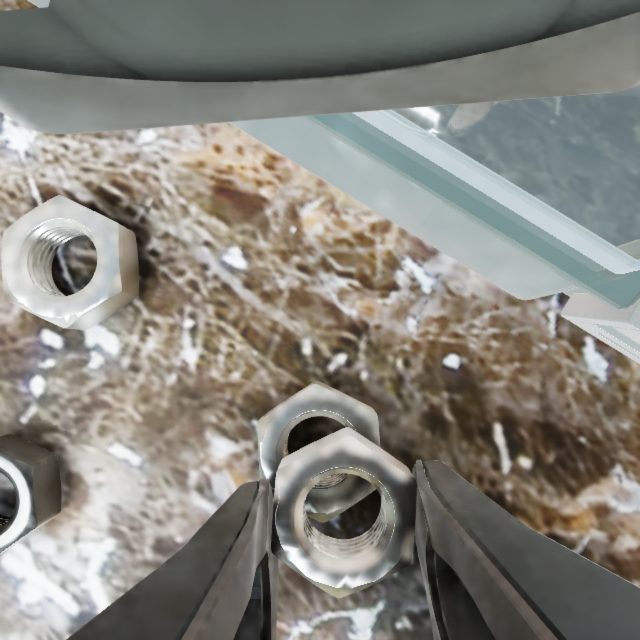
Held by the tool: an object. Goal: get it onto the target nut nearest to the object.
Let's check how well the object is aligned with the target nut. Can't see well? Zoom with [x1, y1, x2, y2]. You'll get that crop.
[200, 280, 550, 630]
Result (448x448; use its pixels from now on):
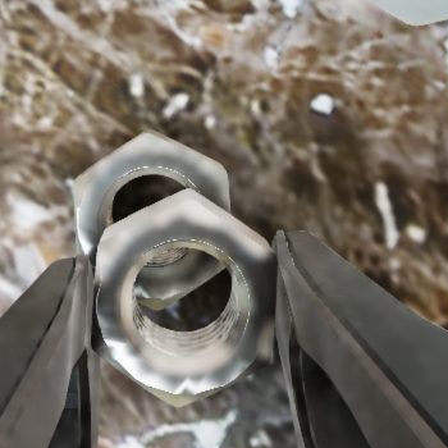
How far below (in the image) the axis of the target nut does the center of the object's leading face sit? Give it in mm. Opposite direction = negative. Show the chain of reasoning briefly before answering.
Leading end at (182, 280), target nut at (152, 222)
Gap along the axis ≈ 3.5 mm
Pushed straight on, it lands at (182, 274)
Its miss has a component of 51.7 px toward the bottom of the picture
Scale that way ≈ 6.71 px/mm
Offset = 51.7 / 6.71 = 7.7 mm
Final answer: 7.7
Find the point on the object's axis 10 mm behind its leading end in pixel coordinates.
(183, 300)
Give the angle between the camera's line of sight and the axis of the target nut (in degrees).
10°
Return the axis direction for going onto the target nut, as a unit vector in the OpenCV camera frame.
[0.02, 0.05, 1.00]
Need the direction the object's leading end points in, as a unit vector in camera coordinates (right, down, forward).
[0.02, 0.04, 1.00]
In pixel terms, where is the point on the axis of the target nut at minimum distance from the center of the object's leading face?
(152, 226)
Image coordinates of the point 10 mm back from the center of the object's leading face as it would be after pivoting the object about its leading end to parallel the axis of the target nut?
(183, 299)
